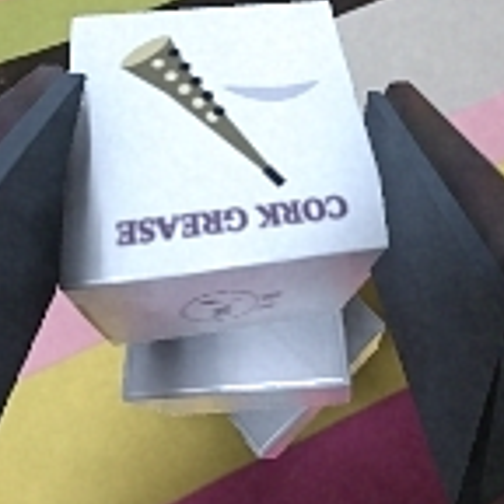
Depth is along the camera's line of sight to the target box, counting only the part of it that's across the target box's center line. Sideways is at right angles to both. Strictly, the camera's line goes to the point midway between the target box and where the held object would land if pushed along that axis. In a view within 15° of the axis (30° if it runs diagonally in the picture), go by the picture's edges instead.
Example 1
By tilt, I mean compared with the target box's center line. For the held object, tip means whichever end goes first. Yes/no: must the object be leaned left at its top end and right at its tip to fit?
yes

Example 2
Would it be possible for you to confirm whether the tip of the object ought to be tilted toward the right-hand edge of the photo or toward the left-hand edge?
It ought to be tilted toward the right-hand edge.

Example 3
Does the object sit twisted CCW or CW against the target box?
It sits twisted 6° CCW.

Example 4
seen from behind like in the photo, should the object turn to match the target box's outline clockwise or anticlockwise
clockwise

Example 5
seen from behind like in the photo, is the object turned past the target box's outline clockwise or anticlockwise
anticlockwise

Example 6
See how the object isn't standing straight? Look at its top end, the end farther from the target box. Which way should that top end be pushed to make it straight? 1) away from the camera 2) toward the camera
1

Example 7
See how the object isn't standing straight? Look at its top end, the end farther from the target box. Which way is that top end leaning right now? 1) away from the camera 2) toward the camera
2

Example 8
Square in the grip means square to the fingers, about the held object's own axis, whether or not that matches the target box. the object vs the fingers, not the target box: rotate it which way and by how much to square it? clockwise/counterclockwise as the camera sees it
clockwise, 9°

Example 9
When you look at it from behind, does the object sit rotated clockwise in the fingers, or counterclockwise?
counterclockwise

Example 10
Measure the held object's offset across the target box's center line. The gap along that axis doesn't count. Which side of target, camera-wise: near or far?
Far.

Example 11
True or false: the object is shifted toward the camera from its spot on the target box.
False
